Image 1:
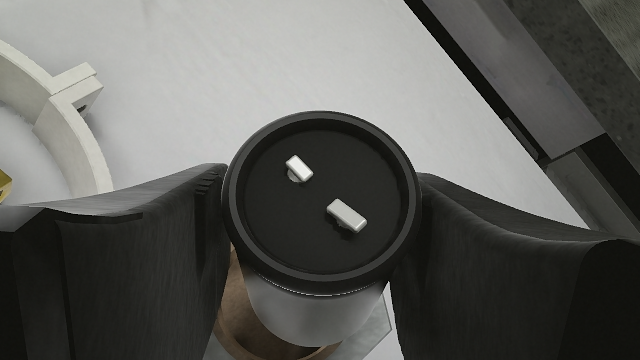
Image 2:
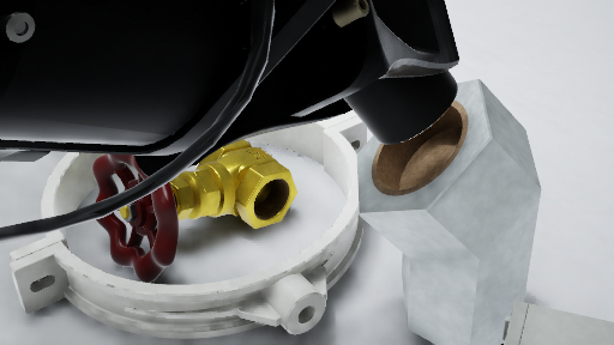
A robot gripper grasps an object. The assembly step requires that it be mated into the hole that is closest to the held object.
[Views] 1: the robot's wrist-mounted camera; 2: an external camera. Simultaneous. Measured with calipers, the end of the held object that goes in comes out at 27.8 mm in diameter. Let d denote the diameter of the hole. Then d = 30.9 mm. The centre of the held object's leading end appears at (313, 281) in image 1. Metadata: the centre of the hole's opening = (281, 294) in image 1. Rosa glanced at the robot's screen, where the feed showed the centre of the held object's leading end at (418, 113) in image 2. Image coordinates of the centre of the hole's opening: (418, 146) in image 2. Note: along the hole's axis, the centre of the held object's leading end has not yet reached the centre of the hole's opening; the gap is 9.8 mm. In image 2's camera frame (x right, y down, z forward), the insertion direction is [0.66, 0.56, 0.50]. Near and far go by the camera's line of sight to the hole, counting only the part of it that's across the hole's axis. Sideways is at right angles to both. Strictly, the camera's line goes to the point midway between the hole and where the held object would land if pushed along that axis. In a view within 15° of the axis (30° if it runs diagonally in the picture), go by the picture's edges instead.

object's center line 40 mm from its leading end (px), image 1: (321, 203)
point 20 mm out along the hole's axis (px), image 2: (376, 105)
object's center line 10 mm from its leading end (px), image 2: (398, 87)
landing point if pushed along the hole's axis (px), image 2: (438, 133)
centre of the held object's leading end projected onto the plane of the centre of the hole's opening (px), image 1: (311, 285)
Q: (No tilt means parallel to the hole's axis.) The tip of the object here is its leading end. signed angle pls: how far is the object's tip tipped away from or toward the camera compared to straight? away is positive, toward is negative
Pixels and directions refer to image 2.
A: -9°
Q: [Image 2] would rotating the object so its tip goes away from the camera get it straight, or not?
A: yes
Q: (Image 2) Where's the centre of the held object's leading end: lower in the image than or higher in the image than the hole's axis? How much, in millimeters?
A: higher, 6.8 mm
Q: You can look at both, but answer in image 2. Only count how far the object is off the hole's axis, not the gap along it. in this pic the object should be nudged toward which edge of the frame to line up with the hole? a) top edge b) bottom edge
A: b
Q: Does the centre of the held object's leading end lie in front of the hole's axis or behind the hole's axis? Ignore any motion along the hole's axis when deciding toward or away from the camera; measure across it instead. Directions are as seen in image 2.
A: in front
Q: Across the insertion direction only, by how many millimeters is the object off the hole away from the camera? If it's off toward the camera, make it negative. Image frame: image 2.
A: -2.5 mm
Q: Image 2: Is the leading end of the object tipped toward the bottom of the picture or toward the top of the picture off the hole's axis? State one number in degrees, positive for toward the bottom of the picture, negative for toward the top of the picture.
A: +7
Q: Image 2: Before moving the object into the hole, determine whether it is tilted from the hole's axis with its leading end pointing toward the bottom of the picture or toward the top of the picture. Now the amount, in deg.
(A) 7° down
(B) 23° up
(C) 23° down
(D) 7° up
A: A
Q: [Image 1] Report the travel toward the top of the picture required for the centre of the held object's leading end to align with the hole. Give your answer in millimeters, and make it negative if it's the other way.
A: -2.0
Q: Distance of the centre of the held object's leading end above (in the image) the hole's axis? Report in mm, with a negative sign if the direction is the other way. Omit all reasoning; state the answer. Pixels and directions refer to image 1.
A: +2.0
